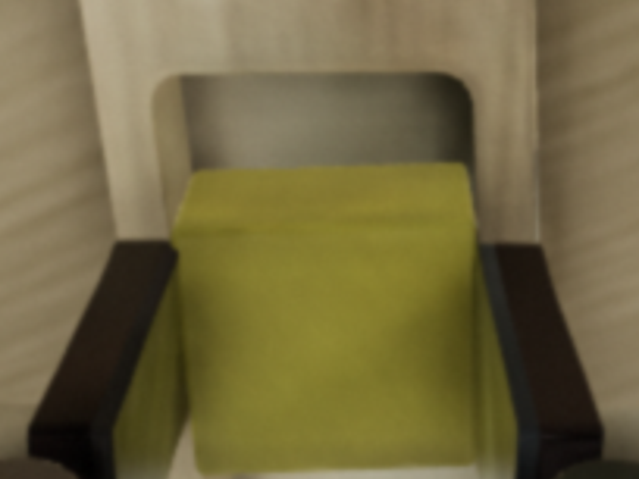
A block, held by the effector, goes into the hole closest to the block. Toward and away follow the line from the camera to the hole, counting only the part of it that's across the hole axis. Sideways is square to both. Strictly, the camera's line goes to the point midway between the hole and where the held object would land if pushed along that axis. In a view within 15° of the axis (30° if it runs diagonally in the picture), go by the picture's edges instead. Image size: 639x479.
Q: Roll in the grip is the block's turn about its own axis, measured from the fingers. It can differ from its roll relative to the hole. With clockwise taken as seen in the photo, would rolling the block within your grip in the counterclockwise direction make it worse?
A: Yes
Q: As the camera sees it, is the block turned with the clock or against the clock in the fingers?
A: against
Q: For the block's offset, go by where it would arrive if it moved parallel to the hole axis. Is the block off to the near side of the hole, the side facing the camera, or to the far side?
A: far
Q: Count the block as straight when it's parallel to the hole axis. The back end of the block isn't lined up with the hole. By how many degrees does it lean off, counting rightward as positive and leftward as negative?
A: +7°
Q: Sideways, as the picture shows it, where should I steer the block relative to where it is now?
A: Further left
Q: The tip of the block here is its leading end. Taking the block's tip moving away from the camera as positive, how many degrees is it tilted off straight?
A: 4°
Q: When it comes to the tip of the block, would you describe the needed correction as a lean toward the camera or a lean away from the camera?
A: Toward
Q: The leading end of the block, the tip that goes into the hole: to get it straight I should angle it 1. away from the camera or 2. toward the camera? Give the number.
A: 2
